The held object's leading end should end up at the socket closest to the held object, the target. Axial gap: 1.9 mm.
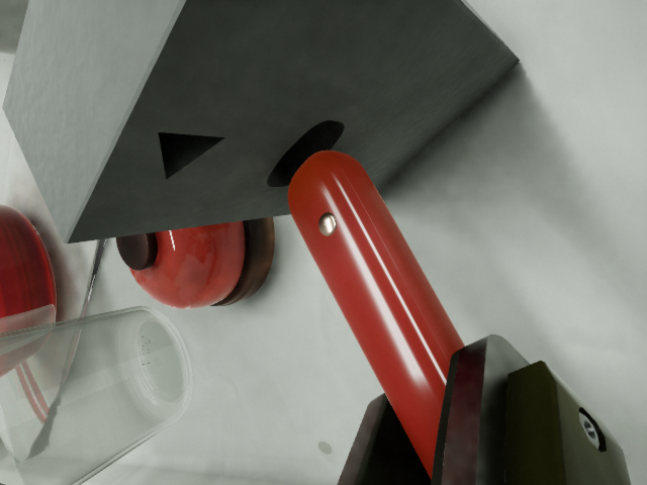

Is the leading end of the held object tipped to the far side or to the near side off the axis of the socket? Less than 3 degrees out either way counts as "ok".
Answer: Far side
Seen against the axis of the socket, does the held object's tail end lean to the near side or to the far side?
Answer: Near side
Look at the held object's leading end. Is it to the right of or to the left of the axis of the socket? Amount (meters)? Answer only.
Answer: 0.0002 m right
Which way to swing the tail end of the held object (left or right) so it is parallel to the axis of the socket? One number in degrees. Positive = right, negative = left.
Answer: +4.6
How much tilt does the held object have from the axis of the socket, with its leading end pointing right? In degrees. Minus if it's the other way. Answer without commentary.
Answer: +4.6
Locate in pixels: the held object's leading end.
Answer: (310, 162)
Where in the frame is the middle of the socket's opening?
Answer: (305, 156)
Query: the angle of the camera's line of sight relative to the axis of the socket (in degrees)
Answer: 64.7
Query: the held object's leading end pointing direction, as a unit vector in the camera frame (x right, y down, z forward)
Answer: [-0.42, -0.83, 0.37]
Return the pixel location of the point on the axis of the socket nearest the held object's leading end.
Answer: (309, 162)
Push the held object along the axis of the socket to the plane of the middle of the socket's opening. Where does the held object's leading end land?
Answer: (306, 155)
